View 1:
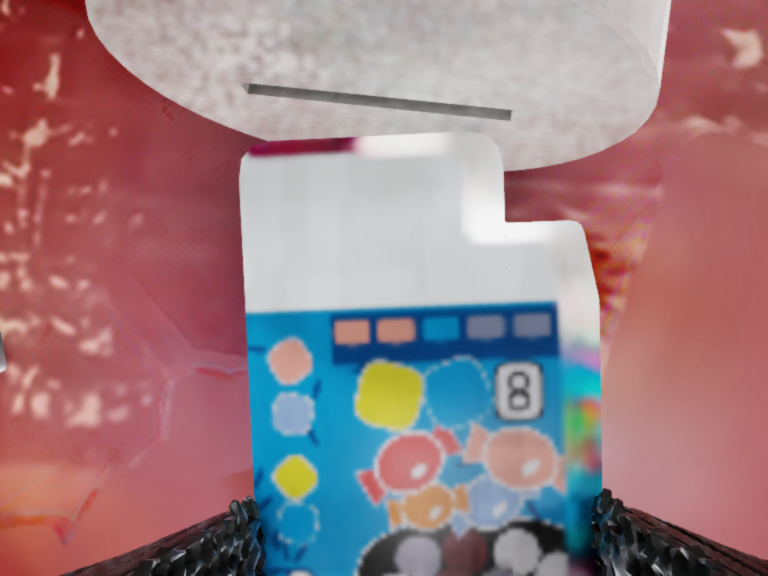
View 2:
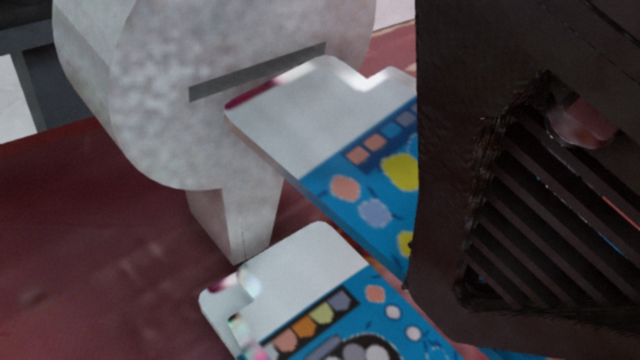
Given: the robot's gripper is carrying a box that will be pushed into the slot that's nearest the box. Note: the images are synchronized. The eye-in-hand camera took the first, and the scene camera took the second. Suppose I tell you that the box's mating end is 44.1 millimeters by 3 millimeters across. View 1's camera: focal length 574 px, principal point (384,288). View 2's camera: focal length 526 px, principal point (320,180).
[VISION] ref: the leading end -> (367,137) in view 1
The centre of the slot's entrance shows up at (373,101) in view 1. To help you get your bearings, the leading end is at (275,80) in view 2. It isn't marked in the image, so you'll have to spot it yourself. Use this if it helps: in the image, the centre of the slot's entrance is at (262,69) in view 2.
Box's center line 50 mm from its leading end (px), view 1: (379,430)
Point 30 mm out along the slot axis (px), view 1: (347,277)
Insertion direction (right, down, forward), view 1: [0.14, -0.99, 0.04]
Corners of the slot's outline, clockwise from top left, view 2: (188,87), (326,40), (324,55), (189,102)
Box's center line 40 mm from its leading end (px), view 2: (387,170)
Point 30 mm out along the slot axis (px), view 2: (331,130)
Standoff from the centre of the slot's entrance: 6.3 mm
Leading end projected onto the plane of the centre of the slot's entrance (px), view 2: (262,69)
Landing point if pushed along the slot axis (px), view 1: (372,100)

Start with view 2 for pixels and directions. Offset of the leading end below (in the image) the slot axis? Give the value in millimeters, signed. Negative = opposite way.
0.0

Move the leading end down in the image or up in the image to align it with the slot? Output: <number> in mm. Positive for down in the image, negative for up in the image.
0.0

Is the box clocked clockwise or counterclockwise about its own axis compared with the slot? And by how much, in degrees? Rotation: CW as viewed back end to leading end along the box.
Clockwise, 2 deg

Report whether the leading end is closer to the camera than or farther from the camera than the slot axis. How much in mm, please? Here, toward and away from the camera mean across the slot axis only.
Closer, 0.3 mm

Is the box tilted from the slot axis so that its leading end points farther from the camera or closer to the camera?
Closer

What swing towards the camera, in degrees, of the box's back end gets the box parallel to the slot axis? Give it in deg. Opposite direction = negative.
12

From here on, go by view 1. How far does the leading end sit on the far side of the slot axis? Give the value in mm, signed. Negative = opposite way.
-0.2

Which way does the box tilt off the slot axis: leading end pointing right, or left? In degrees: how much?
Left, 11 deg

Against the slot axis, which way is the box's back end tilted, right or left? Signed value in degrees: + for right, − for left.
11

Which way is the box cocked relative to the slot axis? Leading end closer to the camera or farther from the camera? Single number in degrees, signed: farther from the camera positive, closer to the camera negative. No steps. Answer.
-5

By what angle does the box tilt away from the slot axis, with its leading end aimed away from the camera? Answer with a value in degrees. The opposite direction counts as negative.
-5
